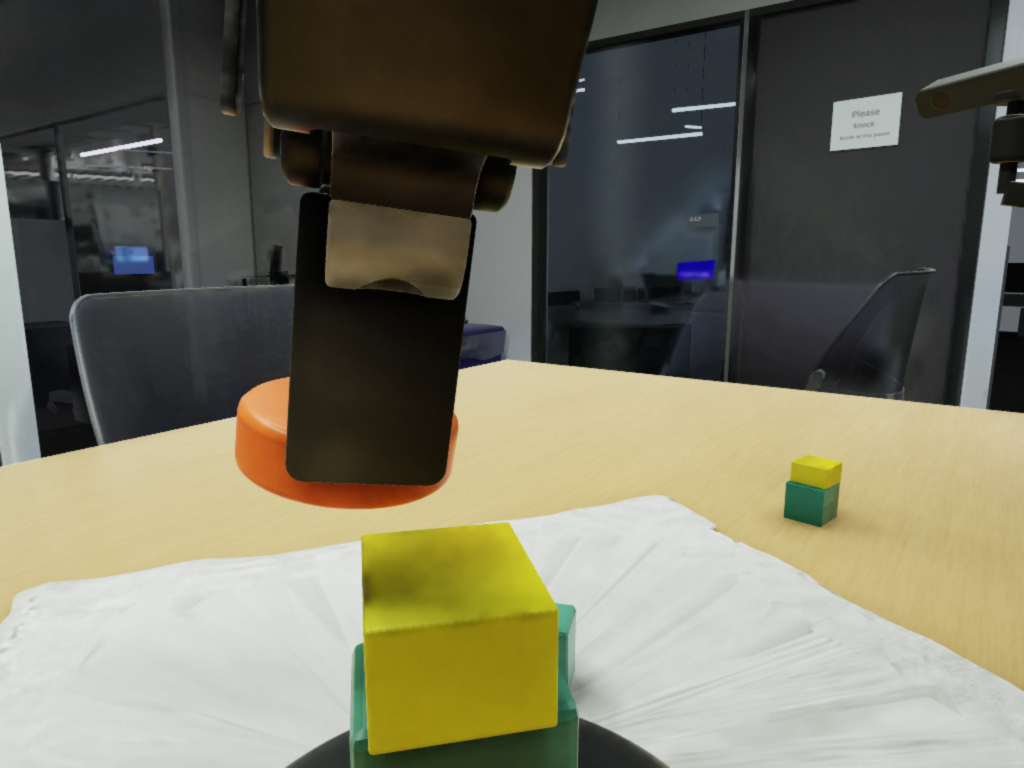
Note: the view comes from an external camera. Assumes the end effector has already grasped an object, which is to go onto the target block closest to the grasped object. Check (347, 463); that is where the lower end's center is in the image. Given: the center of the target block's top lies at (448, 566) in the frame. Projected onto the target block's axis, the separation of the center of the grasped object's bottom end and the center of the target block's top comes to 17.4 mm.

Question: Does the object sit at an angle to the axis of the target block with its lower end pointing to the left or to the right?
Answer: left

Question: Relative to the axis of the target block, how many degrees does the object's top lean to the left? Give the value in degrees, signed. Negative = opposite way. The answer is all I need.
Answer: -8

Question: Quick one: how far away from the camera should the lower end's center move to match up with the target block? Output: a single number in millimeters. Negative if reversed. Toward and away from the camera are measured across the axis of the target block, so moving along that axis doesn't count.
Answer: -6

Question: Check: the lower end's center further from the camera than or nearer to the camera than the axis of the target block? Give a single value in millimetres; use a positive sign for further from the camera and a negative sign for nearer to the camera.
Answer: 6

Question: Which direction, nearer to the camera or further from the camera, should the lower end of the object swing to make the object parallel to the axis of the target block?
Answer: nearer

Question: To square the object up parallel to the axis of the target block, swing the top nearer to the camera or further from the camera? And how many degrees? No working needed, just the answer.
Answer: further, 7°

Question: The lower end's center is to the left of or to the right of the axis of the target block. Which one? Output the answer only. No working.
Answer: left

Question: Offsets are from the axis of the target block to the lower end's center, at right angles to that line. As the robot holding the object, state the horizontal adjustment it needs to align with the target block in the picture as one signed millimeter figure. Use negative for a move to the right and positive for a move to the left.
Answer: -17 mm
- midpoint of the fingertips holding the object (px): (369, 431)
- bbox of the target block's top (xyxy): [360, 520, 561, 631]
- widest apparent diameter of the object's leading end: 215 px
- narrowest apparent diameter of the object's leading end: 86 px
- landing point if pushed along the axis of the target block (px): (351, 558)
